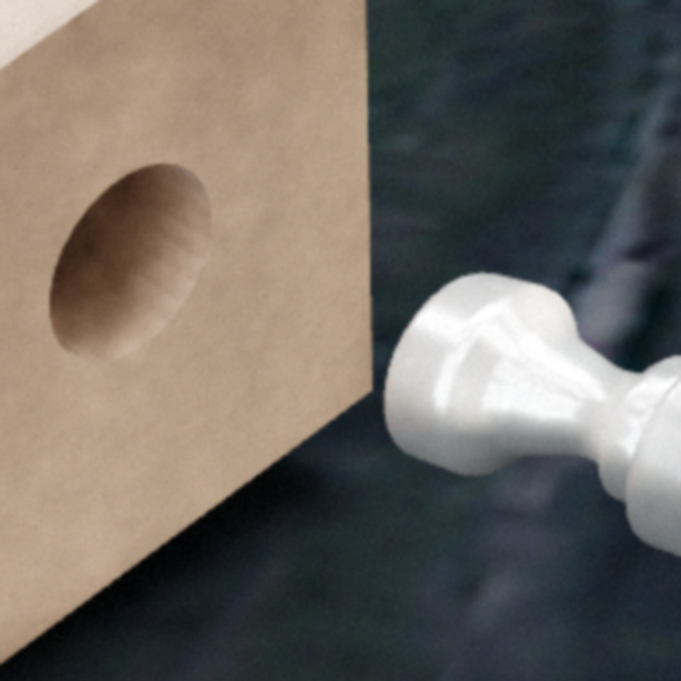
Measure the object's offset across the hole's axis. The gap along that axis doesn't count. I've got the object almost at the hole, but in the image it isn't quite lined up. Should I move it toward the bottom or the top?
bottom
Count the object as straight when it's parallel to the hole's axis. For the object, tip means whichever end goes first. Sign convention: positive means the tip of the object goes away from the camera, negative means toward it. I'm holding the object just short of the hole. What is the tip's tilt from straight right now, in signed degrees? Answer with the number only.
8
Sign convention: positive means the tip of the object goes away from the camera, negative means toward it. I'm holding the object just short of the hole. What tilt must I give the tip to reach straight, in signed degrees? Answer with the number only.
-8
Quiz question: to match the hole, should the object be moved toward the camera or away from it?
Toward it
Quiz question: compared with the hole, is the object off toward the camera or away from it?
Away from it
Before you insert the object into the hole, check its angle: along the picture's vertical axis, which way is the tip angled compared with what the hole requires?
Down
